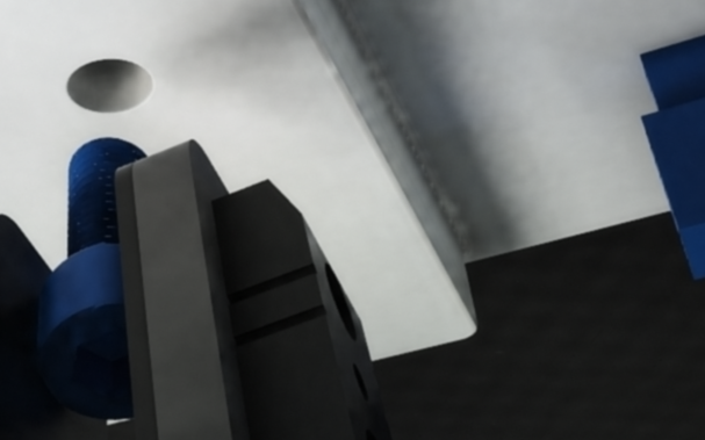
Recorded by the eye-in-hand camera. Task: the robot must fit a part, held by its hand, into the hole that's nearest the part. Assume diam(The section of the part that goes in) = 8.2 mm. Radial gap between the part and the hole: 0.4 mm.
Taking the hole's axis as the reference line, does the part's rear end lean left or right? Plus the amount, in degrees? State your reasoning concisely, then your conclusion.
Leading end at [109, 169]
20 mm back along its center line: [114, 299]
If it were straight, that would be at [115, 351]
The difference has a component of 0.1 px right
At about 11.36 px/mm, that's 0.1 / 11.36 = 0.0 mm
Its rear end leans asin(0.0 / 20) = 0° that way
=> 0°
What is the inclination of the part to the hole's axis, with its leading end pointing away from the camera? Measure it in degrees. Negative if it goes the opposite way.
20
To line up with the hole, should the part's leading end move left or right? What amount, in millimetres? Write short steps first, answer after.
Leading end at [109, 169], hole at [110, 87]
Gap along the axis ≈ 12.8 mm
Pushed straight in, it lands at [106, 69]
Its miss has a component of 3.3 px left
Scale that way ≈ 9.48 px/mm
Offset = 3.3 / 9.48 = 0.3 mm
=> right, 0.3 mm
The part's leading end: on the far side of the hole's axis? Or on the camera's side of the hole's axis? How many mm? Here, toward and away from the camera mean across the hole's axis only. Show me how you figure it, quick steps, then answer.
Leading end at [109, 169], hole at [110, 87]
Gap along the axis ≈ 12.8 mm
Pushed straight in, it lands at [106, 69]
Its miss has a component of 18.4 px towards the camera
Scale that way ≈ 5.96 px/mm
Offset = 18.4 / 5.96 = 3.1 mm
=> camera's side, 3.1 mm
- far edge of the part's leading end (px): [110, 203]
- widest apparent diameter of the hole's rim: 85 px
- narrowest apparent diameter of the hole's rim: 53 px
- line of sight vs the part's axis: 34°
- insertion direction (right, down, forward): [-0.06, -0.78, 0.63]
